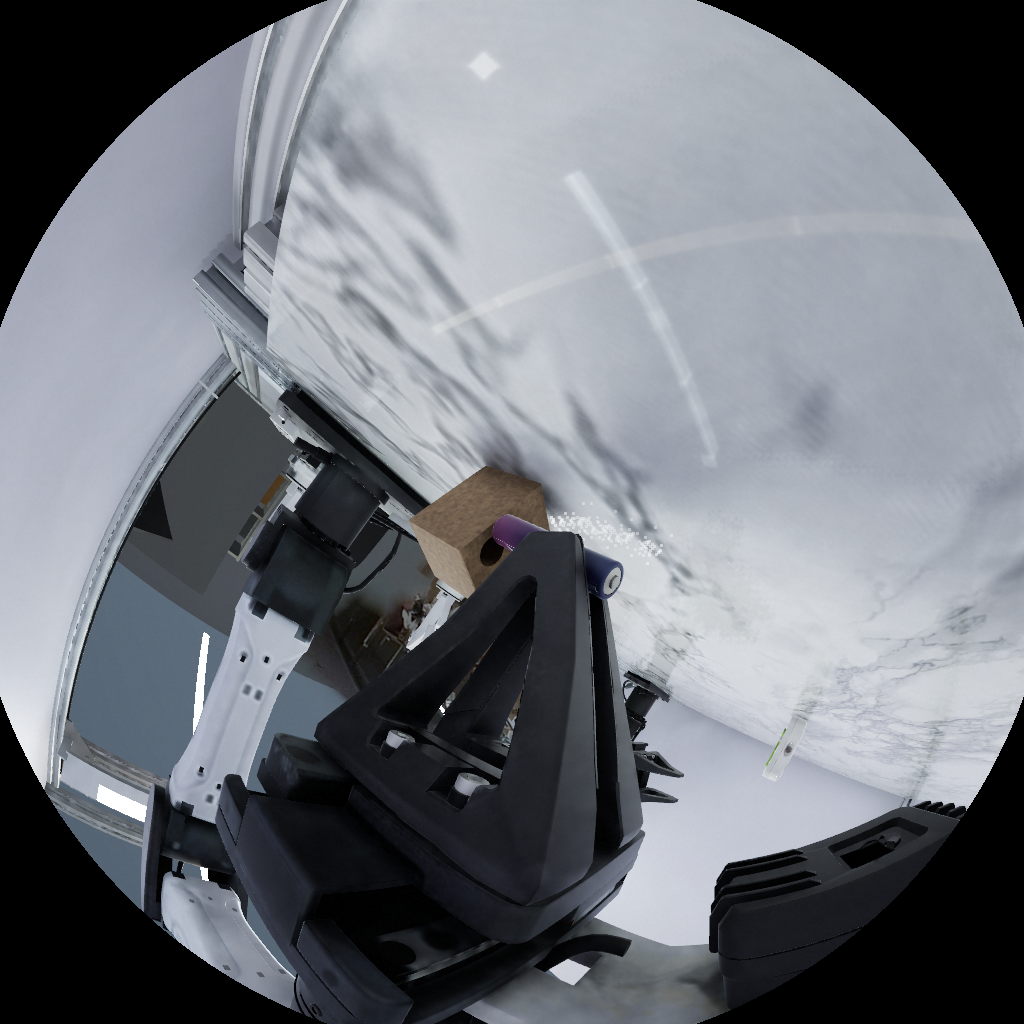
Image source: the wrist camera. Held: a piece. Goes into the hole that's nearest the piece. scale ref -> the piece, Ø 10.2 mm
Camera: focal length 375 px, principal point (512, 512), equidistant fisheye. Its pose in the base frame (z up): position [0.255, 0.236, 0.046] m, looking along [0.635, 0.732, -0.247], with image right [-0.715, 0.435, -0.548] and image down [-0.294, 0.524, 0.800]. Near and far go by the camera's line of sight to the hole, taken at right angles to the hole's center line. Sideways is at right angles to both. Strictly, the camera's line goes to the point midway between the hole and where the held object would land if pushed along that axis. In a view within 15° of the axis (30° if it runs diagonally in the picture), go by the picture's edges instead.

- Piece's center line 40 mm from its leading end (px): (602, 576)
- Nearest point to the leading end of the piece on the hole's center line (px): (497, 554)
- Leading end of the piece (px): (503, 528)
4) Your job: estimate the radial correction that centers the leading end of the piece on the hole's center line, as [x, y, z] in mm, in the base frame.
[0.0, 4.7, 7.4]
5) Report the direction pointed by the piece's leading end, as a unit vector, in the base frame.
[0.99, 0.11, -0.05]
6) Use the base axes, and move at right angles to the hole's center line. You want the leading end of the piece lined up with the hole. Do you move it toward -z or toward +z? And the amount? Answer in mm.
+z, 7.4 mm
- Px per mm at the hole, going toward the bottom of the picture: 3.0
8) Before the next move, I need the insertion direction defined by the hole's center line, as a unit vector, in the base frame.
[1.00, 0.00, 0.00]
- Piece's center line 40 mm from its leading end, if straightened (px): (611, 577)
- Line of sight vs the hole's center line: 50°
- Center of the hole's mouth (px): (492, 551)
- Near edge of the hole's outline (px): (482, 546)
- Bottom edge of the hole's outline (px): (485, 566)
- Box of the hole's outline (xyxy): [480, 535, 503, 566]
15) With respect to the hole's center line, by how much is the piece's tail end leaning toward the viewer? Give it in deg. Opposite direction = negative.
7
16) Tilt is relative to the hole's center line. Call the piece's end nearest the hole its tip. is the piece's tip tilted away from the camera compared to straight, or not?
yes
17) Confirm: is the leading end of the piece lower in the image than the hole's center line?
No
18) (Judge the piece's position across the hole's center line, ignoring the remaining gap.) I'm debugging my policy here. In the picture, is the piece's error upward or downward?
Upward
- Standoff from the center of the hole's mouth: 2.7 mm
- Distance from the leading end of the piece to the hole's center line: 8.8 mm
